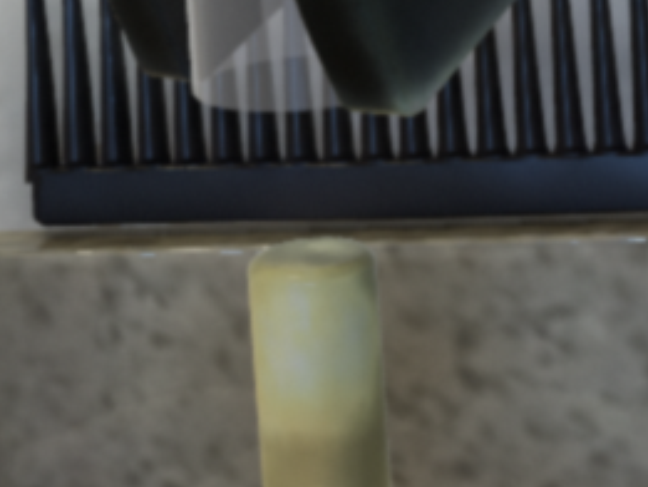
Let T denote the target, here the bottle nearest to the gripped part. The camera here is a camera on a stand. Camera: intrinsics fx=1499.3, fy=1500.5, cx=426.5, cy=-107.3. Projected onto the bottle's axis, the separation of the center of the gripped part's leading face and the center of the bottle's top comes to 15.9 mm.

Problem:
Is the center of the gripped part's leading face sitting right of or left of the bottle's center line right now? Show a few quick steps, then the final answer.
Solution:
Bottom at (306, 81), bottle at (311, 253)
Gap along the axis ≈ 15.9 mm
Pushed straight on, it lands at (317, 245)
Its miss has a component of 6.9 px right
Scale that way ≈ 10.59 px/mm
Offset = 6.9 / 10.59 = 0.7 mm
Answer: Right

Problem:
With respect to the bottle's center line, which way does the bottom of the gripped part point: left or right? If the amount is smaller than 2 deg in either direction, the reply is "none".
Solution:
none

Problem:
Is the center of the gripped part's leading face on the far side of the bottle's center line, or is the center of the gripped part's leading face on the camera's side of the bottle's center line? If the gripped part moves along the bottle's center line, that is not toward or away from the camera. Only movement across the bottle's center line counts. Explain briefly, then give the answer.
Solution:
Bottom at (306, 81), bottle at (311, 253)
Gap along the axis ≈ 15.9 mm
Pushed straight on, it lands at (317, 245)
Its miss has a component of 7.6 px away from the camera
Scale that way ≈ 3.23 px/mm
Offset = 7.6 / 3.23 = 2.4 mm
Answer: Far side

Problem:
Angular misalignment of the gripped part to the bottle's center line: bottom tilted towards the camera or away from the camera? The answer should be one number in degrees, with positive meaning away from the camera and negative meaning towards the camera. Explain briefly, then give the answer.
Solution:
If it were straight, the gripped part would be seen about 79° from end-on
It's seen about 76° from end-on
Its top leans 79 - 76 = 3° towards the camera, so its bottom points away from the camera
Answer: 3

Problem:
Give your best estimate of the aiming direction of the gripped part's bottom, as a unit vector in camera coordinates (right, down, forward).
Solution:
[0.07, 0.99, 0.13]

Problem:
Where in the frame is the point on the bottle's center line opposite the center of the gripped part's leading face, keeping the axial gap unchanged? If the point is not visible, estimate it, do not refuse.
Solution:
(299, 86)
